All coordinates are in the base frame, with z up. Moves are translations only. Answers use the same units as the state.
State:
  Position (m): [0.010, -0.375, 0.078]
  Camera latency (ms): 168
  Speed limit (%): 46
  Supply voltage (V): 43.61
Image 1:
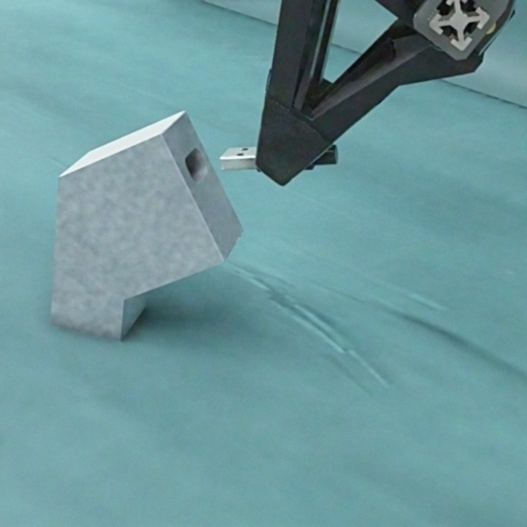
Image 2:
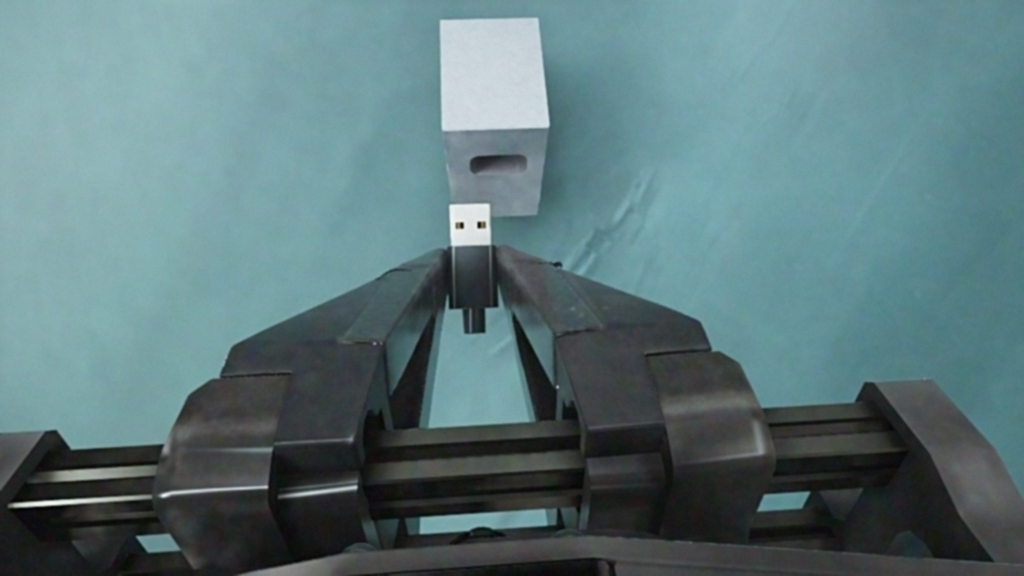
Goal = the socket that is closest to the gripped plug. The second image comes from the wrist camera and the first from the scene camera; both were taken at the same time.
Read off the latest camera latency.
168 ms
